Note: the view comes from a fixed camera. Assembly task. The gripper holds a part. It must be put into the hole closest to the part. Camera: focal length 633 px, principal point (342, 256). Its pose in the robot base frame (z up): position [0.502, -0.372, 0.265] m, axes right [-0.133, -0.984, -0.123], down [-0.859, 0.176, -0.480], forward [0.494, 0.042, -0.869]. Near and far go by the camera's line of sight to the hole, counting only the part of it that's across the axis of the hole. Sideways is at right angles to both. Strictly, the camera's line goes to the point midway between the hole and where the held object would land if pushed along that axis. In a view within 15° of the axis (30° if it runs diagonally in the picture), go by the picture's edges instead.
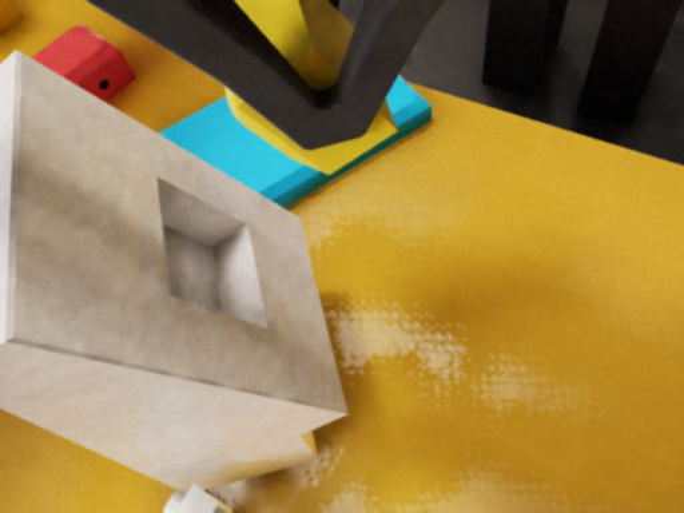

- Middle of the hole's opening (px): (213, 254)
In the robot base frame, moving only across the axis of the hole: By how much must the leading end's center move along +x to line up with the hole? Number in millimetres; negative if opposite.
-16.9
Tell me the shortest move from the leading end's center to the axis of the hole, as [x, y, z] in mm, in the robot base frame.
[-16.9, -9.4, -14.9]
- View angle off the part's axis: 68 deg
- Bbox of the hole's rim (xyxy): [156, 176, 267, 328]
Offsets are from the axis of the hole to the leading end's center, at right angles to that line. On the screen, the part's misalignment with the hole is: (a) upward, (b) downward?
(a) upward
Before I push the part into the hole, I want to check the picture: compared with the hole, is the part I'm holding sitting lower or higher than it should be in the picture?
higher
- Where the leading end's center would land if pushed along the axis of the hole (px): (158, 176)
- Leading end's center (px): (259, 103)
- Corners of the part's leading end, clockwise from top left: (210, 30), (284, 92), (306, 172), (226, 117)
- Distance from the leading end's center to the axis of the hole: 24.4 mm
